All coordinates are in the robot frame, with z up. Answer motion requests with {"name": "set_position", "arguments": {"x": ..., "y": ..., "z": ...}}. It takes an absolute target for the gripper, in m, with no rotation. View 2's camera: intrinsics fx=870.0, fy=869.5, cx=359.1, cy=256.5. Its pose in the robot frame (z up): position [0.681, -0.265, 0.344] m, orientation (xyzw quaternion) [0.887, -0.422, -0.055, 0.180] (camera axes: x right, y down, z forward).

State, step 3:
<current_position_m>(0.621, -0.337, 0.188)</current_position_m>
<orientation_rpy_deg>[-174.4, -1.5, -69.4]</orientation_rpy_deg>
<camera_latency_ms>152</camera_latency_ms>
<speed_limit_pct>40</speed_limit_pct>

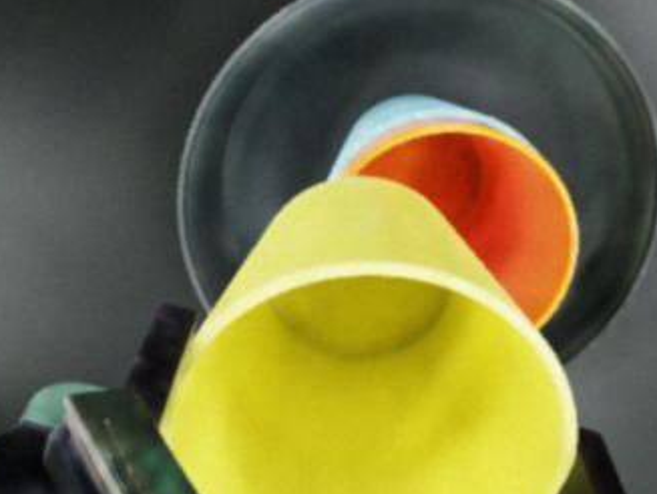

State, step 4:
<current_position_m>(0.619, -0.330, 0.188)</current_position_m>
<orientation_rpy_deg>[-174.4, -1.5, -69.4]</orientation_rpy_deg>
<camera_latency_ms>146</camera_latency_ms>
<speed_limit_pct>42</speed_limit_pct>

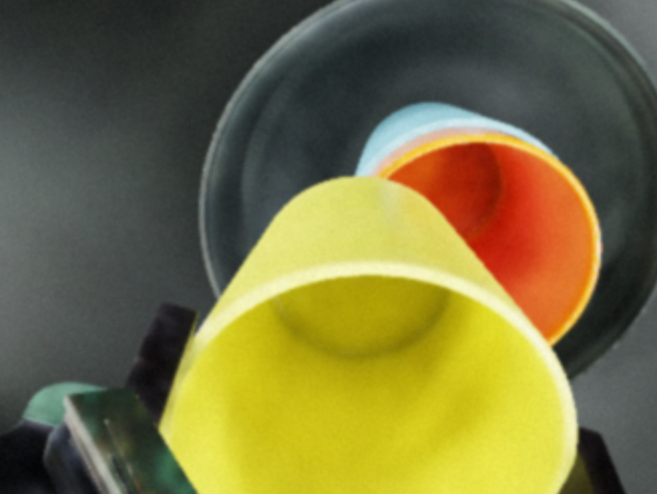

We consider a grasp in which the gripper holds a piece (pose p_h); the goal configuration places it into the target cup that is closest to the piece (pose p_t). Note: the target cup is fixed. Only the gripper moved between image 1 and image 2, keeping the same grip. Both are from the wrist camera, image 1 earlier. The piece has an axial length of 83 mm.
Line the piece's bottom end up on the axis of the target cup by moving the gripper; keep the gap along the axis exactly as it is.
{"name": "set_position", "arguments": {"x": 0.636, "y": -0.360, "z": 0.188}}
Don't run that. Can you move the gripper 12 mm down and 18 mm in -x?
{"name": "set_position", "arguments": {"x": 0.601, "y": -0.330, "z": 0.176}}
